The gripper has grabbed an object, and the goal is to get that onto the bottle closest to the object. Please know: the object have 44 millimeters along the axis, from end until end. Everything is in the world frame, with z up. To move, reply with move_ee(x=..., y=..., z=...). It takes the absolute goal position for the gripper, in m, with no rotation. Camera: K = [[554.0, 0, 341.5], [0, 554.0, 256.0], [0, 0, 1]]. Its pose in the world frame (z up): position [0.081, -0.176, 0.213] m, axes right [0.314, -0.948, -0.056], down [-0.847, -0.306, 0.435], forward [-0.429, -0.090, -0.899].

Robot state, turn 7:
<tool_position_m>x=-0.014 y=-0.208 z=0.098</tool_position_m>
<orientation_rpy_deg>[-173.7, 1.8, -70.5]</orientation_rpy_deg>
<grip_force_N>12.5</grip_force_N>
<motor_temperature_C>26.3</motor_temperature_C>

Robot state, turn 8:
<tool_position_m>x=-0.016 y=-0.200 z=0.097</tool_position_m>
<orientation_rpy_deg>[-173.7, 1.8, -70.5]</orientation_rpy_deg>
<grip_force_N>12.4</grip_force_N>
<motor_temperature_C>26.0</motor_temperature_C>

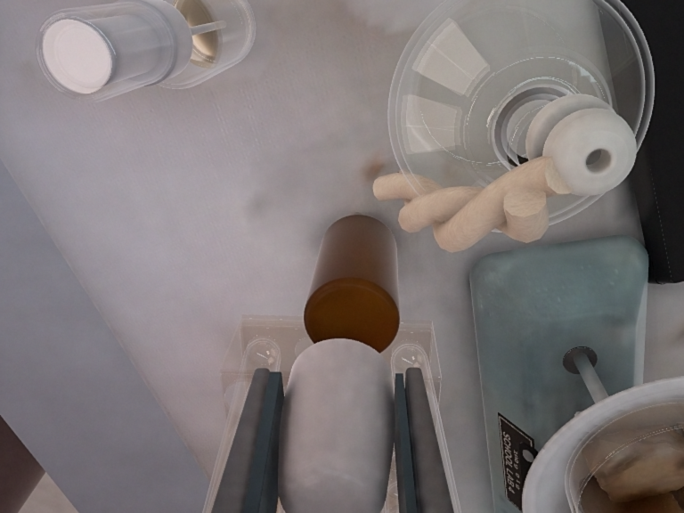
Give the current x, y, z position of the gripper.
x=-0.016 y=-0.200 z=0.097

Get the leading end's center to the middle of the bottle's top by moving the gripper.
move_ee(x=-0.013, y=-0.201, z=0.072)

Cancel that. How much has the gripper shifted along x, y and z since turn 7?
x=-0.002 y=0.008 z=-0.001

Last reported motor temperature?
26.0 C
